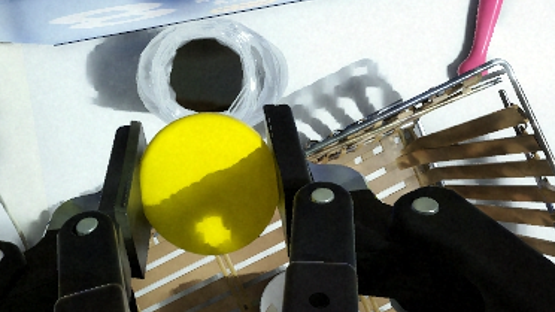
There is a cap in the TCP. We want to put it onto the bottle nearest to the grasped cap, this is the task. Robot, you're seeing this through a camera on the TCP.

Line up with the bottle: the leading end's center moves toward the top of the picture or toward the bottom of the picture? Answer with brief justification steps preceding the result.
Leading end at (210, 178), bottle at (202, 77)
Gap along the axis ≈ 29.0 mm
Pushed straight on, it lands at (214, 160)
Its miss has a component of 83.2 px toward the bottom of the picture
Scale that way ≈ 3.17 px/mm
Offset = 83.2 / 3.17 = 26.2 mm
So: Up
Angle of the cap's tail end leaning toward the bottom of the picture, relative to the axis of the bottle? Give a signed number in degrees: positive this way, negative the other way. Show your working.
Leading end at (210, 178)
10 mm back along its center line: (208, 181)
If it were straight, that would be at (209, 186)
The difference has a component of 4.4 px toward the top of the picture
At about 3.92 px/mm, that's 4.4 / 3.92 = 1.1 mm
Its tail end leans asin(1.1 / 10) = 6° that way, so its leading end points toward the bottom of the picture
So: -6
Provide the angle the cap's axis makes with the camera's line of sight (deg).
6
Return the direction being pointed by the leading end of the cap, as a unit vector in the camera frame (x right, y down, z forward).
[0.06, 0.00, 1.00]
